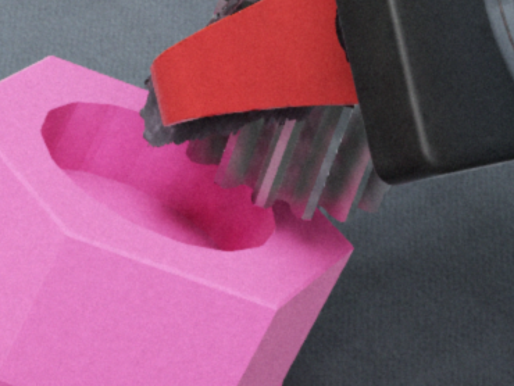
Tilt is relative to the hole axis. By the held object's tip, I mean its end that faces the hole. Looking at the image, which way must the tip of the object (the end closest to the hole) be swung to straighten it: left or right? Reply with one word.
left
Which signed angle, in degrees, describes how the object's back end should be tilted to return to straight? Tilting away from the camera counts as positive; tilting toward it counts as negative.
+6°
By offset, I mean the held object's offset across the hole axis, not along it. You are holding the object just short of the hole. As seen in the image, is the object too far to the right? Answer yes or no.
Yes
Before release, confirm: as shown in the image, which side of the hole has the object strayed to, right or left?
Right
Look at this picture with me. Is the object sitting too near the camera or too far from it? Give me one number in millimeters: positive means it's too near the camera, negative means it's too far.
-15 mm
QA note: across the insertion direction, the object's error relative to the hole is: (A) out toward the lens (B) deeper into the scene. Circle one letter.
B
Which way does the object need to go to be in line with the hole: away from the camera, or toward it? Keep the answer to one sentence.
It needs to go toward the camera.
